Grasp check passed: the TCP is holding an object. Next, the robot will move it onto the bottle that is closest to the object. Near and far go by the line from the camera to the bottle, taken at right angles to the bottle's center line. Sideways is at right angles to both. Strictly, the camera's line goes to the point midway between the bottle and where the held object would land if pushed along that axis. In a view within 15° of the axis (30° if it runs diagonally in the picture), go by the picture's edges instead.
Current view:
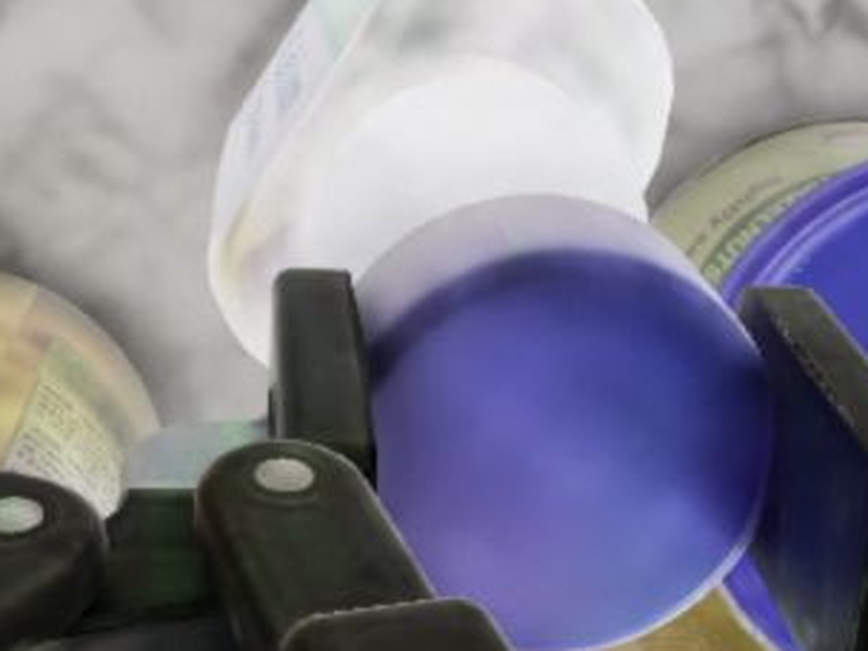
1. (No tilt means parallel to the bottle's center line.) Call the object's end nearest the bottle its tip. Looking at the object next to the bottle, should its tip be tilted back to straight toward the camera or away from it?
Its tip should be tilted back away from the camera.
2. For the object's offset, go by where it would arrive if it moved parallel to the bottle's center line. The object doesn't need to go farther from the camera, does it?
No, it doesn't.
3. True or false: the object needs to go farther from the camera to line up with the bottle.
False
